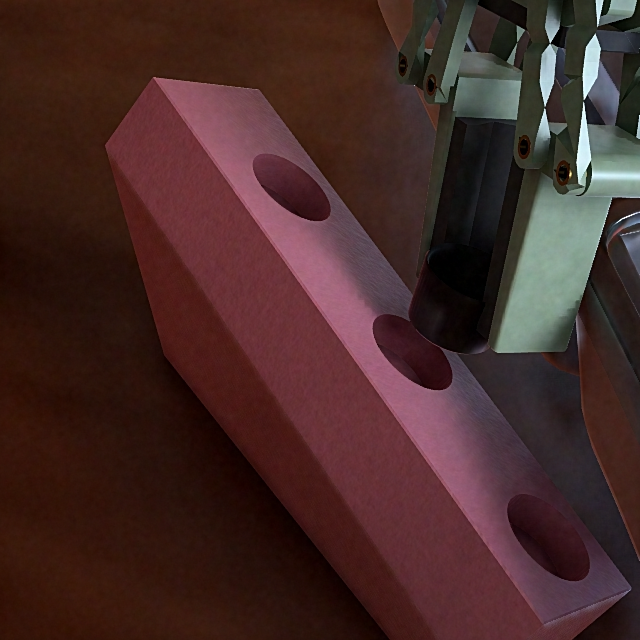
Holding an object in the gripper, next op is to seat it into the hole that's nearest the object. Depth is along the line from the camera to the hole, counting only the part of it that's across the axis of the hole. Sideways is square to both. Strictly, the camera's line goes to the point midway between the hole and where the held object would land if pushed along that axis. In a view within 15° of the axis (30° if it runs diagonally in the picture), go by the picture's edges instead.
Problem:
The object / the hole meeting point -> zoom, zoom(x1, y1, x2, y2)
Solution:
zoom(310, 230, 550, 470)
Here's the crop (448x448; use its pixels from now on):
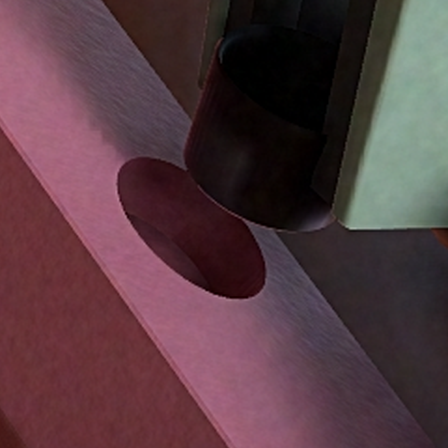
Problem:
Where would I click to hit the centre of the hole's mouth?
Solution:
(192, 227)
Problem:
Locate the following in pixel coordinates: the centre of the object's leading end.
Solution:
(259, 184)
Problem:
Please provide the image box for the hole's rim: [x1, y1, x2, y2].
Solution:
[117, 157, 266, 299]
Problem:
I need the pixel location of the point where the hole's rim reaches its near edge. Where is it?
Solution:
(161, 260)
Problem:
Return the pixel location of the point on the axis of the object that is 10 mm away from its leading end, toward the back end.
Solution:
(283, 131)
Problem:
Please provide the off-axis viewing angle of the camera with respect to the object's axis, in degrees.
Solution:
60
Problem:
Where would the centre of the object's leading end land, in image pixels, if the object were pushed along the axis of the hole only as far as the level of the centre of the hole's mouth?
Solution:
(215, 230)
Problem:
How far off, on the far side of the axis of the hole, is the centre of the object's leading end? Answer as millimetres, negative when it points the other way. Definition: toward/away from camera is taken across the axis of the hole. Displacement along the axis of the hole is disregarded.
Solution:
4
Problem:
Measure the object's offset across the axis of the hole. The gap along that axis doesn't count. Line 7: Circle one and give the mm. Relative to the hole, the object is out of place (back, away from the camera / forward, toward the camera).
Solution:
Back, away from the camera, 4 mm
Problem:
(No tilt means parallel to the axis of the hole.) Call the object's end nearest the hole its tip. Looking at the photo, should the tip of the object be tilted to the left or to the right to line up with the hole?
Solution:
To the left.
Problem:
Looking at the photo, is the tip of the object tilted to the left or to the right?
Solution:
To the right.
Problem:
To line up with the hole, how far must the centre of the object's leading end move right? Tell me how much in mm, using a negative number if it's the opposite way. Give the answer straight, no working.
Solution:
-3
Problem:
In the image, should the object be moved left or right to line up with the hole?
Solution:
Left
